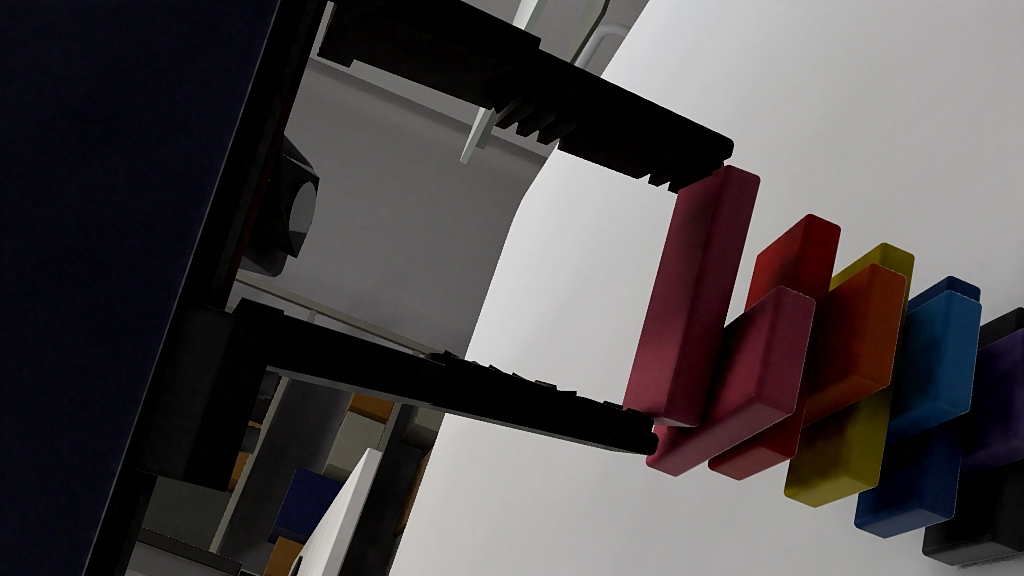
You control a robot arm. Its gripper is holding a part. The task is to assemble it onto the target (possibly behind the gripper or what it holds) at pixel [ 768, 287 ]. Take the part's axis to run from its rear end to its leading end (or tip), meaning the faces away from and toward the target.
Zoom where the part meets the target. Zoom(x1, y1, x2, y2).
zoom(580, 186, 970, 576)
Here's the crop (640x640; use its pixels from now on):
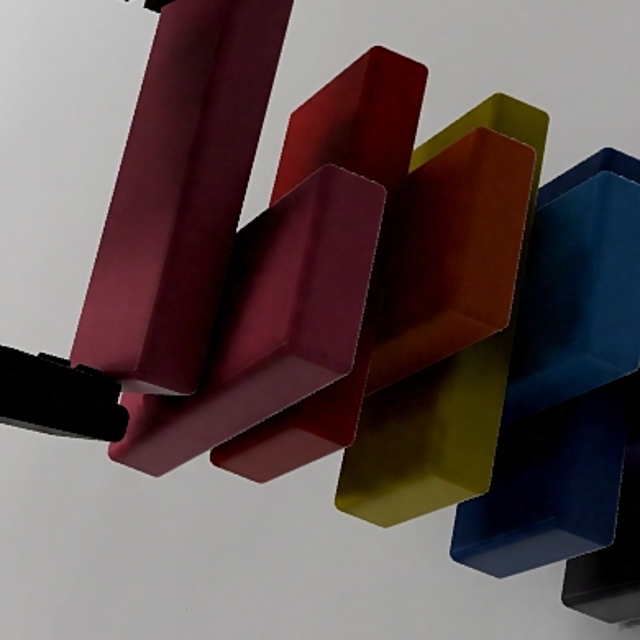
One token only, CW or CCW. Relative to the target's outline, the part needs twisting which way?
CCW
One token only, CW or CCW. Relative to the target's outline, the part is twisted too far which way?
CW
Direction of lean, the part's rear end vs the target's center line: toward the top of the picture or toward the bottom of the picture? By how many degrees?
down, 3°
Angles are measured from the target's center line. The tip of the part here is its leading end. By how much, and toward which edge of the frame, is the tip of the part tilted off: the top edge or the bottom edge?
3° toward the top edge
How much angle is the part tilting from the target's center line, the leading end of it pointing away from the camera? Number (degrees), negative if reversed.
+6
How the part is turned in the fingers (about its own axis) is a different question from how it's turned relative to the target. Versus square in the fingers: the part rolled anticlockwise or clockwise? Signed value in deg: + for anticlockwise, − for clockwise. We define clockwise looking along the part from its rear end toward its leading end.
0
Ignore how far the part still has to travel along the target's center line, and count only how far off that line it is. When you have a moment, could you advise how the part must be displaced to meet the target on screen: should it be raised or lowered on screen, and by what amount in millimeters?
Raised, 6.7 mm
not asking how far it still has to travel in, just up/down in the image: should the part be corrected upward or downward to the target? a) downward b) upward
b
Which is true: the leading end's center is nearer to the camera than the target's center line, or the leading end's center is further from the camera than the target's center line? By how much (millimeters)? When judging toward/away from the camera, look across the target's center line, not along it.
nearer, 2.8 mm
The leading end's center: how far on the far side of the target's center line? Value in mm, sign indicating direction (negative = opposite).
-2.8
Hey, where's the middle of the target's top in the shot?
[309, 166]
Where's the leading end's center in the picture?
[208, 194]
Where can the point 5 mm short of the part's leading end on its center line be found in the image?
[164, 180]
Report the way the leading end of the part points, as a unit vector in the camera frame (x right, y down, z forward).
[0.92, 0.31, 0.22]
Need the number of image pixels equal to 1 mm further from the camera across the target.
3.2
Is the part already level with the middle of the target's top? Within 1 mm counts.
no
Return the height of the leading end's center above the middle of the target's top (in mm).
9.7 mm
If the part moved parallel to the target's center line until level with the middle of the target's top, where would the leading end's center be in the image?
[292, 229]
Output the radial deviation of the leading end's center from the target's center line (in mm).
7.3 mm
